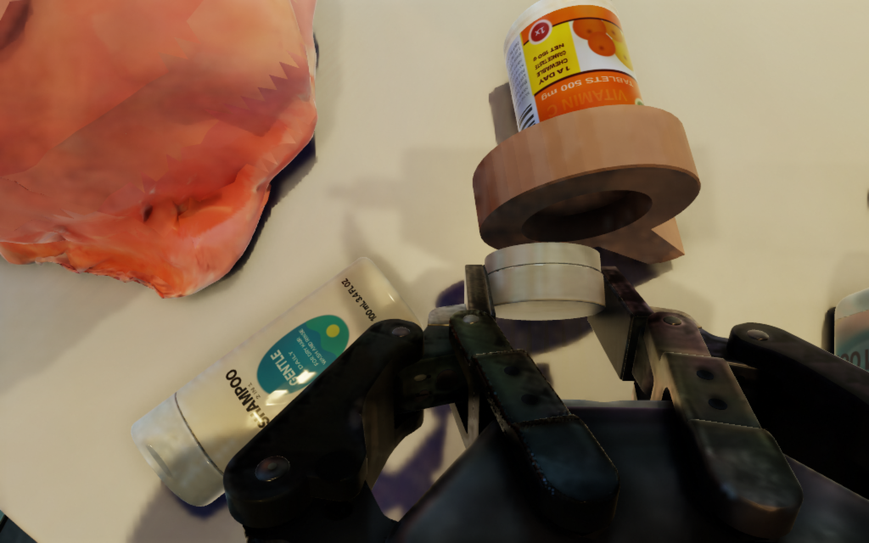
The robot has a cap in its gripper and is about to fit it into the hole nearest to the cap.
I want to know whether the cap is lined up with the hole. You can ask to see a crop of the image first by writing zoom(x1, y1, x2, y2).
zoom(340, 30, 730, 420)
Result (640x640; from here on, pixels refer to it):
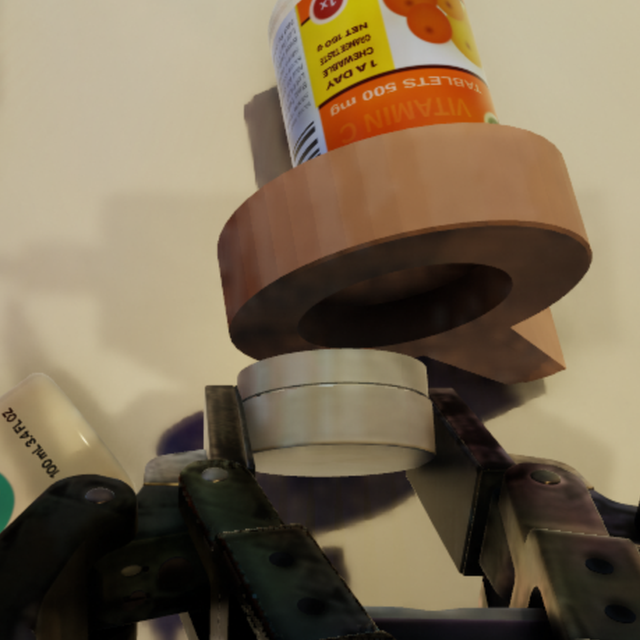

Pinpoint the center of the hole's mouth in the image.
(401, 311)

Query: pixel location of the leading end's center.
(329, 376)

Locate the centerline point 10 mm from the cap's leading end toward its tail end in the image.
(331, 424)

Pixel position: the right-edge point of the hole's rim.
(512, 287)

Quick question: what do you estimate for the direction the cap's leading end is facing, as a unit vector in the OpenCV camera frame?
[0.01, -0.97, 0.25]

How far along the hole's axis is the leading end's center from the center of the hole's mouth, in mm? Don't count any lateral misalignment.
11.6 mm

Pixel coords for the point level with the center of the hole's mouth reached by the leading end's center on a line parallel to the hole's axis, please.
(319, 324)

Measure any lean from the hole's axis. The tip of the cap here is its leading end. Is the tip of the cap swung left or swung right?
It's swung right.

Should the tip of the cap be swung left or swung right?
It should be swung left.

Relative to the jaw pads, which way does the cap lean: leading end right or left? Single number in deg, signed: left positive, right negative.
-0.2

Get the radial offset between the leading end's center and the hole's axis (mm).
16.8

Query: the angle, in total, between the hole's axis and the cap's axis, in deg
7.6
